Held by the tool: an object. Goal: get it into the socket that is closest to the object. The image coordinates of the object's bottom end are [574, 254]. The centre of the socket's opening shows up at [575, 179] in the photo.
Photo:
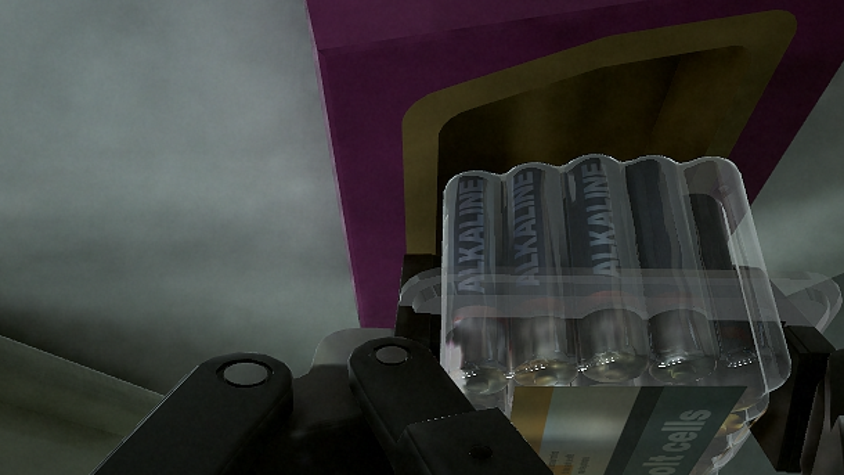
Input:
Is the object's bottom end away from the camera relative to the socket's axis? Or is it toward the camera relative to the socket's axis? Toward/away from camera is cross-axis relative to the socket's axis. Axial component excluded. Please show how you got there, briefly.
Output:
Leading end at [574, 254], socket at [575, 179]
Gap along the axis ≈ 13.1 mm
Pushed straight in, it lands at [555, 203]
Its miss has a component of 15.8 px away from the camera
Scale that way ≈ 2.27 px/mm
Offset = 15.8 / 2.27 = 7.0 mm
So: away
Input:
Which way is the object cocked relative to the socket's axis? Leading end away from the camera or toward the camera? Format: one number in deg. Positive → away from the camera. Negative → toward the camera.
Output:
11
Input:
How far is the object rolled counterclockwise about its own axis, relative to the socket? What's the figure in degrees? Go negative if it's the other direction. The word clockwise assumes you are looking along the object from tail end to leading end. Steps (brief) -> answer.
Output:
Across its leading end, its midline runs from [444, 252] to [701, 256]
Matched to the socket, that would run from [444, 252] to [701, 257]
So it's rolled about 0°
So: 0
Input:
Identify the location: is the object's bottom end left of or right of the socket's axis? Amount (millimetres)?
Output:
left, 5.7 mm
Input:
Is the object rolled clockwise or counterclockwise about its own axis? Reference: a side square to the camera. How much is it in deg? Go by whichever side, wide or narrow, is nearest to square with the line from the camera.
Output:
clockwise, 10 degrees
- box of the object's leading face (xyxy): [444, 150, 730, 333]
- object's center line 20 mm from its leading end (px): [581, 338]
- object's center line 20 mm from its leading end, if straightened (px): [605, 341]
